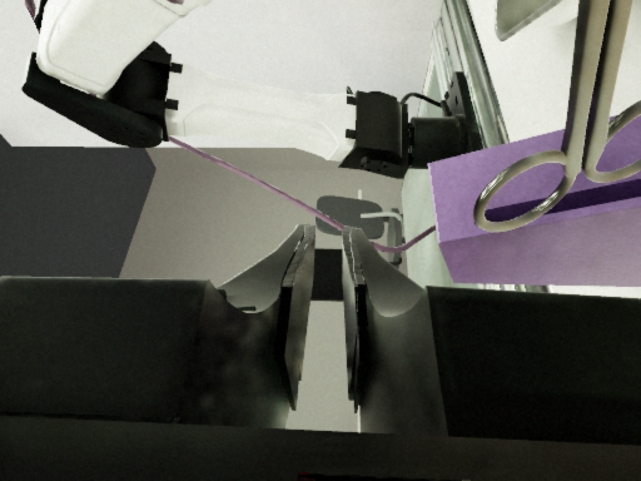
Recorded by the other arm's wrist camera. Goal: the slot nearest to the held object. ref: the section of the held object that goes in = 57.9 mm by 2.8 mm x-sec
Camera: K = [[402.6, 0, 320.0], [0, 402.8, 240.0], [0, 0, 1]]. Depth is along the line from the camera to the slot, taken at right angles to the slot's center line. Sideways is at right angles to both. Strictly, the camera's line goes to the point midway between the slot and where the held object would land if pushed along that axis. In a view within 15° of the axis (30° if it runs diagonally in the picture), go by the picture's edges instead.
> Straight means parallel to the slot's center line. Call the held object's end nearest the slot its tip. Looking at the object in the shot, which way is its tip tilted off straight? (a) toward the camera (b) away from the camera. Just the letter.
b
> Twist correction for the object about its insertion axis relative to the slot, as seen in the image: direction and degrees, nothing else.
clockwise 18°
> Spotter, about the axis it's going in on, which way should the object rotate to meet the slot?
Clockwise
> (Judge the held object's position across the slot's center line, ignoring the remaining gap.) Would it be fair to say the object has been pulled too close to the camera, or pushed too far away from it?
pulled
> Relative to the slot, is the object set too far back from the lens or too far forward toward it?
Too far forward toward the lens, 5.4 mm.
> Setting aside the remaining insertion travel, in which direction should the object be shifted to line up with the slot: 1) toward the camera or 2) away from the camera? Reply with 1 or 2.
2
